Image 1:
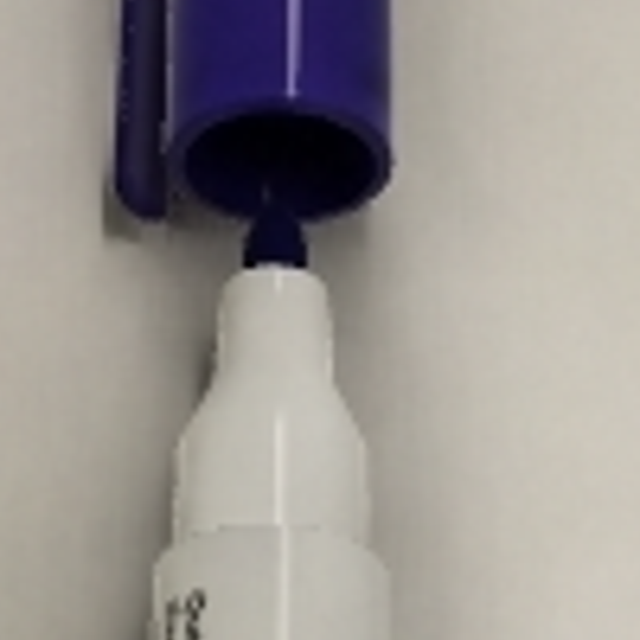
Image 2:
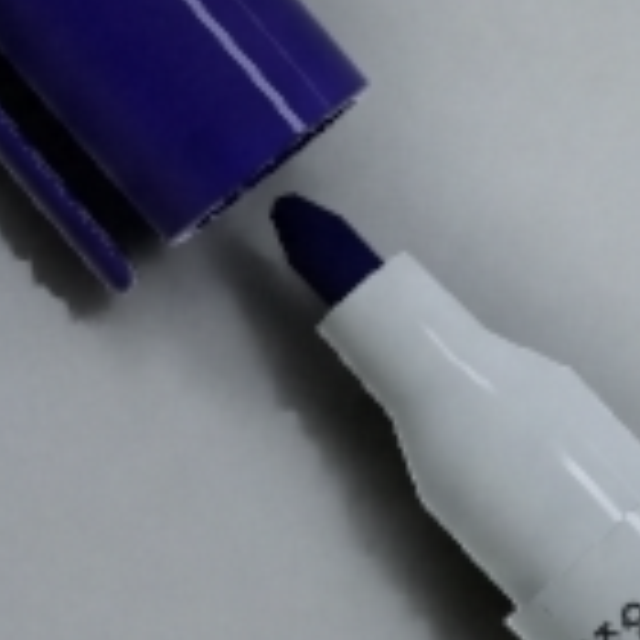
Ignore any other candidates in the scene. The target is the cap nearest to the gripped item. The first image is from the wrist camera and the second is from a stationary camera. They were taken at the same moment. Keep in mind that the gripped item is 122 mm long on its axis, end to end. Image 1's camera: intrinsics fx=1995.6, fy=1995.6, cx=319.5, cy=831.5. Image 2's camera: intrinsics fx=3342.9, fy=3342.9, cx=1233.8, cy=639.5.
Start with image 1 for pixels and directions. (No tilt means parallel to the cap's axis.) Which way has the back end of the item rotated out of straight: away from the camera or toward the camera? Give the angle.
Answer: Toward the camera, 5°
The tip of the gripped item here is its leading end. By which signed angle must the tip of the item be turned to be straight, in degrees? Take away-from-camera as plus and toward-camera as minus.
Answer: -5°
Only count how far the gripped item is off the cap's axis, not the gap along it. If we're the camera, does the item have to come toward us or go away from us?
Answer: toward us
